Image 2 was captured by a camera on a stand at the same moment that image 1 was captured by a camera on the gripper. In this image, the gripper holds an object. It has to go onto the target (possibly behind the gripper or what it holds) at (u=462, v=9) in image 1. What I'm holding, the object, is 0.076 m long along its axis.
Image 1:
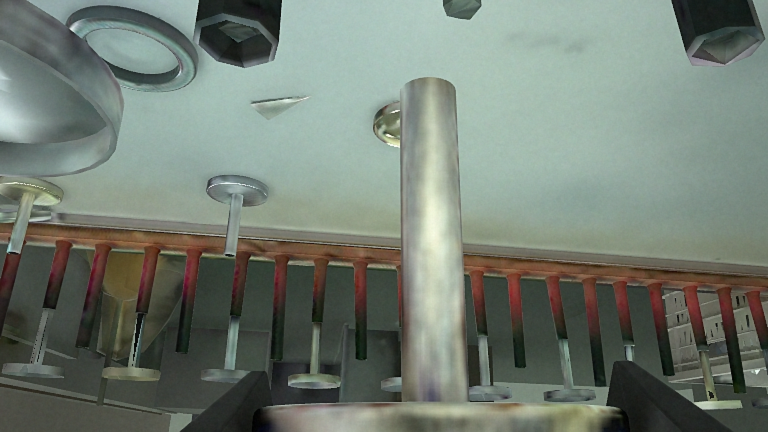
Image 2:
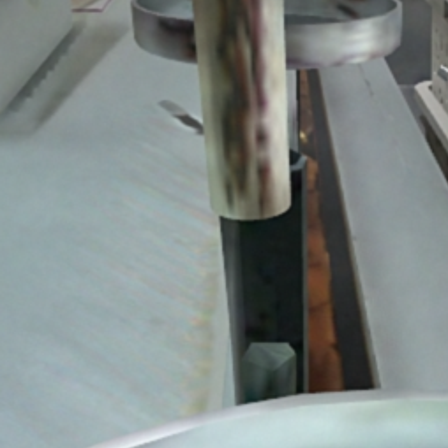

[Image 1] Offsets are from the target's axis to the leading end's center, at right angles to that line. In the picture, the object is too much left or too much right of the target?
Too much left
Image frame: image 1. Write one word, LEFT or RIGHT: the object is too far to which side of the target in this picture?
LEFT
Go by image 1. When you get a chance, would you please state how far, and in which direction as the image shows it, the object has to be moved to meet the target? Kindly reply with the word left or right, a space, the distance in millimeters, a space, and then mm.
right 7.9 mm
